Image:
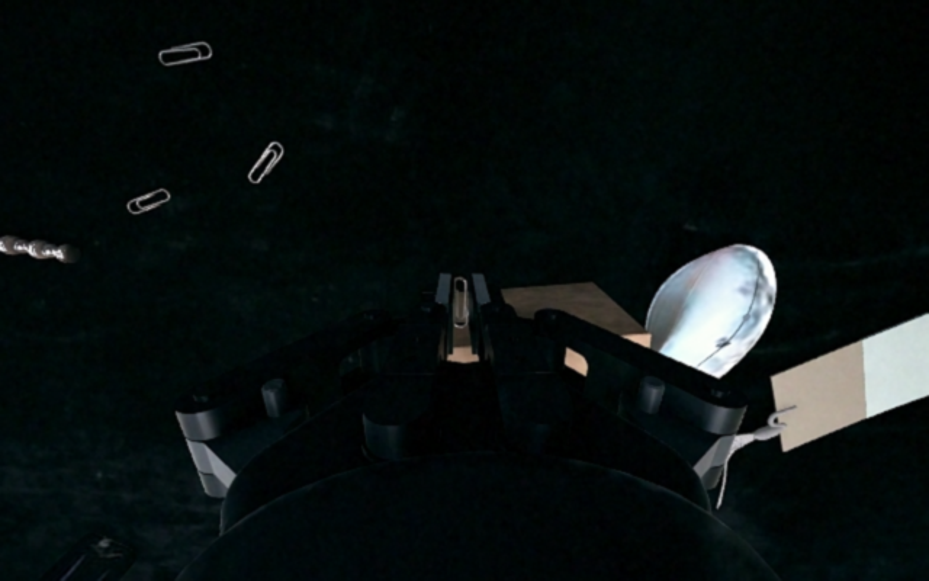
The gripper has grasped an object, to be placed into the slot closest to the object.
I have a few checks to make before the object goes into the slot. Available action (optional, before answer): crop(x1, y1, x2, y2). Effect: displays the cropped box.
crop(360, 240, 510, 390)
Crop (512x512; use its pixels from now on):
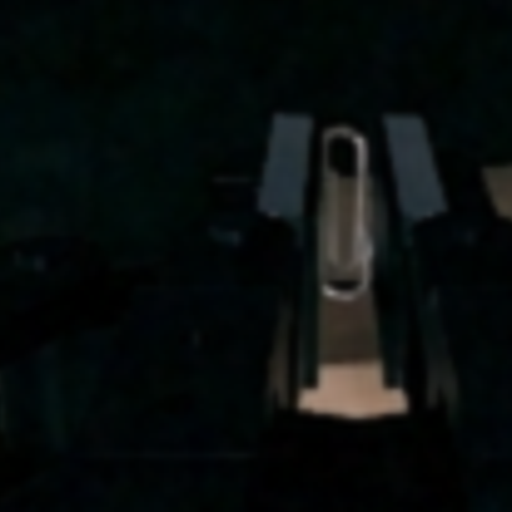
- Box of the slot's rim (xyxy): [311, 278, 378, 291]
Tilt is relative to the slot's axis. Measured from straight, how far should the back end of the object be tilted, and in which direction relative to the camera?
12°, away from the camera
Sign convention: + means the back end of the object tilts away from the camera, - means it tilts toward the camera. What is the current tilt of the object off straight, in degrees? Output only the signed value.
-12
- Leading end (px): x=340, y=297
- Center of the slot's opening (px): x=345, y=285
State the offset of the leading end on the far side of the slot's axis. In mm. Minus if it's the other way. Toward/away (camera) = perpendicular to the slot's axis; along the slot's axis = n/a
-7.3
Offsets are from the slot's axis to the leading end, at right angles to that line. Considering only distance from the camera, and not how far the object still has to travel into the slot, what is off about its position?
It is too close to the camera
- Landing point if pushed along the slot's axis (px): x=341, y=306
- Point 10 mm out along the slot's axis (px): x=339, y=226
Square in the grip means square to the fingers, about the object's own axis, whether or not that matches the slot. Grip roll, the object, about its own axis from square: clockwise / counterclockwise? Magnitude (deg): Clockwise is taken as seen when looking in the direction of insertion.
Hard to tell from this view: probably between 15 deg clockwise and 25 deg counterclockwise. A closer look or another angle would help.
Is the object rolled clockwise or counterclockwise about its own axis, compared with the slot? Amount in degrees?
Unclear from this view: somewhere between 44 deg clockwise and 3 deg clockwise. A closer look or another angle would help.
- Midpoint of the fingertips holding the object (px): x=347, y=201
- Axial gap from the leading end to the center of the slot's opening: 1.4 mm
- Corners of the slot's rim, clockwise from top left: x=312, y=283, x=378, y=278, x=378, y=286, x=311, y=291
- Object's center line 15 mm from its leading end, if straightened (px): x=331, y=205
